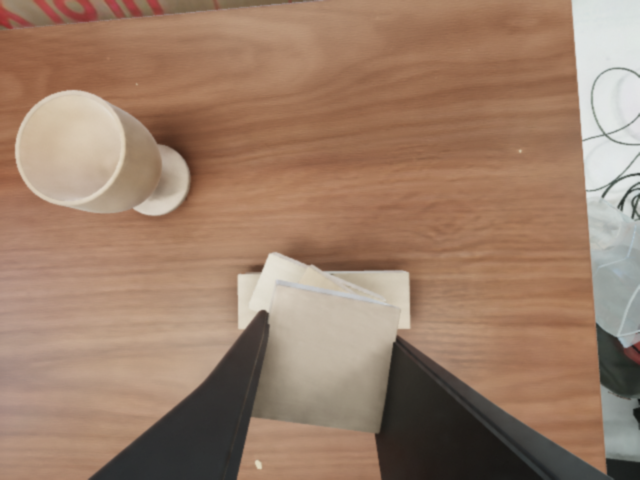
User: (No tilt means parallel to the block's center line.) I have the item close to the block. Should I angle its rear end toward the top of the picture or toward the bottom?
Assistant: Bottom
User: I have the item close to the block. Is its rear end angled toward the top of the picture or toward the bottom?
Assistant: Top
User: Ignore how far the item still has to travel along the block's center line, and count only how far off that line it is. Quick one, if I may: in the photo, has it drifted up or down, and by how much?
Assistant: Up, 1 mm
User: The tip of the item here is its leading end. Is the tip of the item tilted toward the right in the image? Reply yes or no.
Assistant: no
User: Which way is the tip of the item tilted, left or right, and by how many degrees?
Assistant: Left, 12.3 degrees
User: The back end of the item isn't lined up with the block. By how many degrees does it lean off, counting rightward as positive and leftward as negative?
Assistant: +12.3°
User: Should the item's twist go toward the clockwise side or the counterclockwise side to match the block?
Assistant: clockwise
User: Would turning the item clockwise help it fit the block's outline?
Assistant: Yes.
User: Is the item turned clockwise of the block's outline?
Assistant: No.
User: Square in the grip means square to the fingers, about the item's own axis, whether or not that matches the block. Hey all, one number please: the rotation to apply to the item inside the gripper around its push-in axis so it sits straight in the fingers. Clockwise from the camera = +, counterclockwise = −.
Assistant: -1.9°
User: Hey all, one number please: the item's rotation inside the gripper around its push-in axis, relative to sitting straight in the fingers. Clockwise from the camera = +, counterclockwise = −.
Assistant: 1.9°
